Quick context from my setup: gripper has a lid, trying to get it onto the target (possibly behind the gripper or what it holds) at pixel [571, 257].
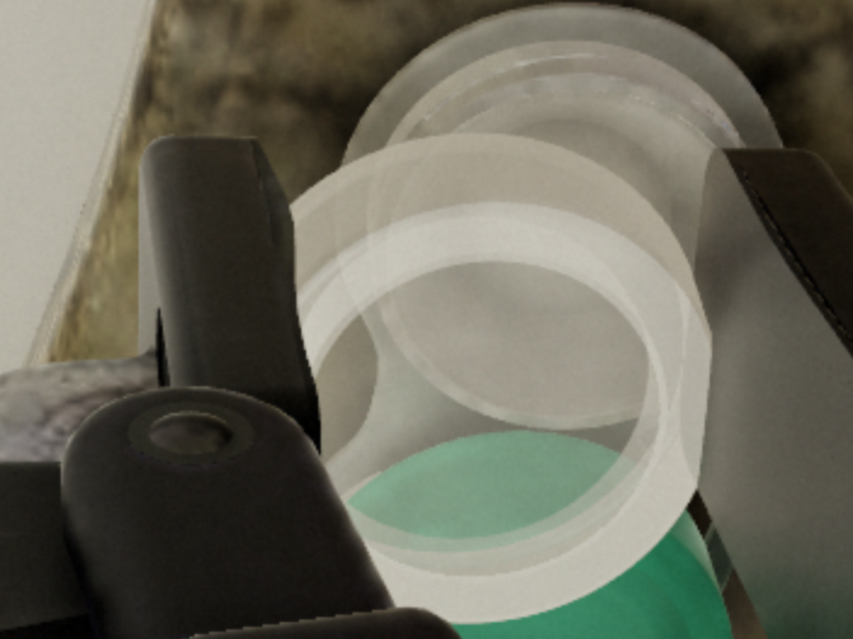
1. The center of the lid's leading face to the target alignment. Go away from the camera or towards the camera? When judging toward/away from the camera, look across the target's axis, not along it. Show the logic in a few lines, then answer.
Leading end at (459, 355), target at (571, 257)
Gap along the axis ≈ 8.8 mm
Pushed straight on, it lands at (450, 292)
Its miss has a component of 12.1 px away from the camera
Scale that way ≈ 13.1 px/mm
Offset = 12.1 / 13.1 = 0.9 mm
Answer: towards
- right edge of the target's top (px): (773, 220)
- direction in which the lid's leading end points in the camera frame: [-0.03, -0.34, 0.94]
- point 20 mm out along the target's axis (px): (608, 408)
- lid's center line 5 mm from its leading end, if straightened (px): (465, 394)
